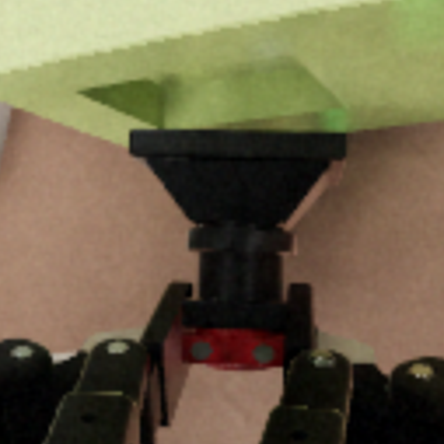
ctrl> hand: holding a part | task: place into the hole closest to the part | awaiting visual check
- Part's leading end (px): [244, 146]
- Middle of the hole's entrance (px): [215, 99]
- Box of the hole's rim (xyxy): [71, 54, 346, 130]
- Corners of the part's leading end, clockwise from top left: [128, 126], [347, 129], [339, 162], [165, 159]
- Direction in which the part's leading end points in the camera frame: [0.02, -0.96, 0.29]
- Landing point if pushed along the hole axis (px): [243, 109]
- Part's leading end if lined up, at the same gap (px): [215, 139]
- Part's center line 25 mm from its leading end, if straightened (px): [246, 242]
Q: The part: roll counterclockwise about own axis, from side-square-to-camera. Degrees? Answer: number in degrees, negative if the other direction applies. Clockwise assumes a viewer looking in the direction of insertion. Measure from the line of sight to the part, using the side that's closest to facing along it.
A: 6
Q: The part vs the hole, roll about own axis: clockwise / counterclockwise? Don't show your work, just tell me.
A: Clockwise
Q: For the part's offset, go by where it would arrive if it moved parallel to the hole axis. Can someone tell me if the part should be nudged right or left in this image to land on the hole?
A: It should be nudged left.
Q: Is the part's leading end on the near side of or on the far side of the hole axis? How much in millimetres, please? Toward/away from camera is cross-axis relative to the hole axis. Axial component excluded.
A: Unclear from this view: probably between 7.0 mm to the far side and 20.0 mm to the far side. A closer look or another angle would help.
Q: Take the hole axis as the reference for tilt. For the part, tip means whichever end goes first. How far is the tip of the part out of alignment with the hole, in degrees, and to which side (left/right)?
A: 3 degrees, right
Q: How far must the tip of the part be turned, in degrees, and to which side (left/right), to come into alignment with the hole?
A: 3 degrees, left
